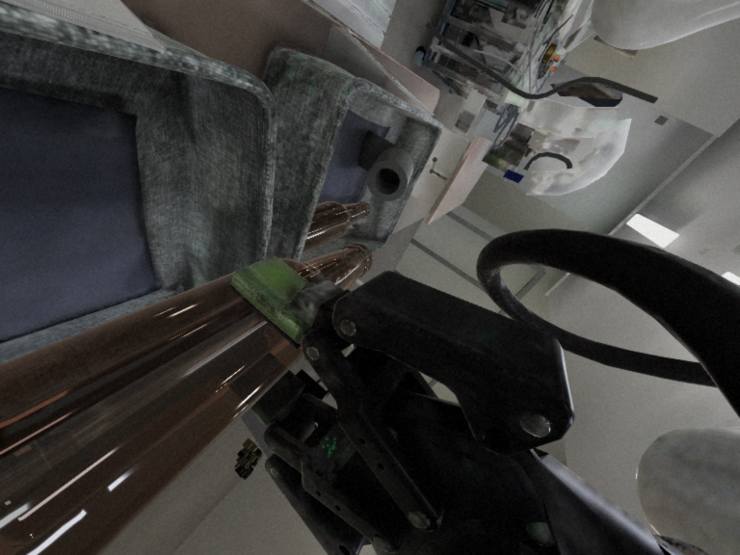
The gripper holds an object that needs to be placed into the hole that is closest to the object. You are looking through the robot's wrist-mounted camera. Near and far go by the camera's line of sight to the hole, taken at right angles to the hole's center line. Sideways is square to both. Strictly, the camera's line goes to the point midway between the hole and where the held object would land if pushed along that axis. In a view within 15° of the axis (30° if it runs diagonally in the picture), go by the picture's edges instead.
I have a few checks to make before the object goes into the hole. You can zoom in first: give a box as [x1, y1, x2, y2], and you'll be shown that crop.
[250, 140, 460, 350]
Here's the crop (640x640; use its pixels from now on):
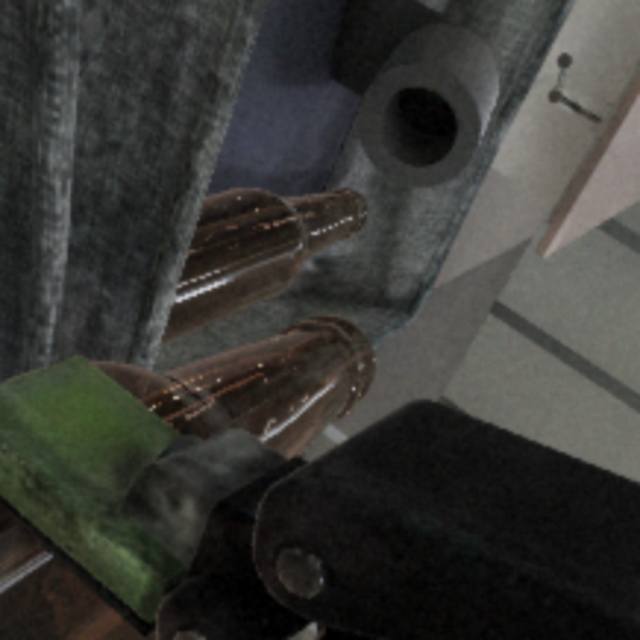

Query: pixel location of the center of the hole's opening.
(417, 128)

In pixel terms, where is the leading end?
(334, 359)

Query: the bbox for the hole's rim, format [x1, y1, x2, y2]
[379, 87, 457, 166]

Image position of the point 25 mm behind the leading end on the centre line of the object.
(290, 388)

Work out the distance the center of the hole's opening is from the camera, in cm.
35.5 cm

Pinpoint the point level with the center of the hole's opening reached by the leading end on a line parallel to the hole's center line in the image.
(440, 142)

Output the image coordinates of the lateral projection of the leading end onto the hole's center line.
(299, 338)

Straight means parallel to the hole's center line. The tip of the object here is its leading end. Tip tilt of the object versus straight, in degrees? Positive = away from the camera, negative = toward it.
+11°
